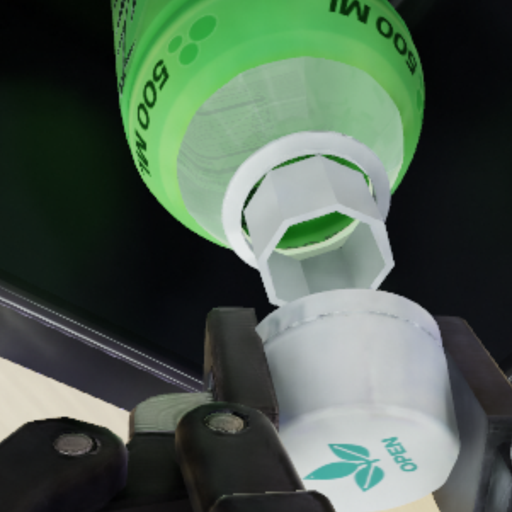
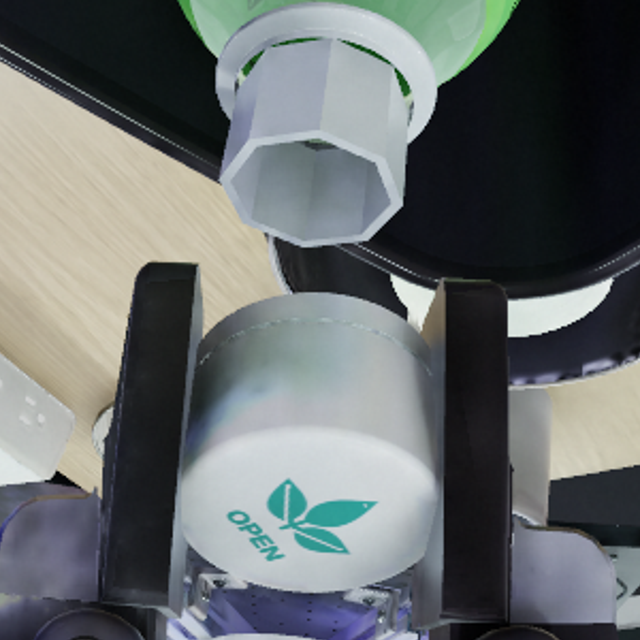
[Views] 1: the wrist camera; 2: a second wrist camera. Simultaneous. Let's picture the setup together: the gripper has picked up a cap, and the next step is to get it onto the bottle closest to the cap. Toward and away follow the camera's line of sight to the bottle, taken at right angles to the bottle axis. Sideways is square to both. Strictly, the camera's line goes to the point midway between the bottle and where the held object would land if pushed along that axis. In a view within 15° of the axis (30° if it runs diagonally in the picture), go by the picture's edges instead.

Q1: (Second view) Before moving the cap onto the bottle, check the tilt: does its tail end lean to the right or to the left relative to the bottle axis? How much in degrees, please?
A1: 4° right

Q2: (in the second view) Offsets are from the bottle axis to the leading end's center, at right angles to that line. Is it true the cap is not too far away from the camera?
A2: No

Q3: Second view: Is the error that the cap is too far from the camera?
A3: Yes

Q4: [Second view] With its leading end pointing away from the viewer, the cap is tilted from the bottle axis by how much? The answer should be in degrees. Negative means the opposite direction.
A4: 14

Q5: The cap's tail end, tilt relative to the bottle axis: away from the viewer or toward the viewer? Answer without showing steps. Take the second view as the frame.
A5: toward

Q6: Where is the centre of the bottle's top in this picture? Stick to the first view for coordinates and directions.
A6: [325, 264]

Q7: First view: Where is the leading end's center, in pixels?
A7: [340, 349]

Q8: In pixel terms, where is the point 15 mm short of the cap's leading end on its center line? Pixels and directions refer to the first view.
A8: [350, 431]

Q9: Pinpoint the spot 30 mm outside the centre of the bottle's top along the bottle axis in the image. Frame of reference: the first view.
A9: [363, 373]

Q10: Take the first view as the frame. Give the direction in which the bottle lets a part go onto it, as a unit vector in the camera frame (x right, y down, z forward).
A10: [-0.04, -0.61, 0.79]

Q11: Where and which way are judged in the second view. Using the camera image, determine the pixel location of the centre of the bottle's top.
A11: [310, 192]

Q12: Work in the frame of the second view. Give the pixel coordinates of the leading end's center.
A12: [313, 382]

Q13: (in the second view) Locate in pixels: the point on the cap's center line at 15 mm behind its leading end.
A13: [310, 480]

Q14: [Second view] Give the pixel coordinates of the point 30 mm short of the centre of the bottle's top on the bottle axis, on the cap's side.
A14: [283, 389]

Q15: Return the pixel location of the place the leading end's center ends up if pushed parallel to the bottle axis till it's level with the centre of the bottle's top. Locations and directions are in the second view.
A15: [334, 207]

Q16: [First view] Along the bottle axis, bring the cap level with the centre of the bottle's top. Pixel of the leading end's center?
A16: [308, 251]
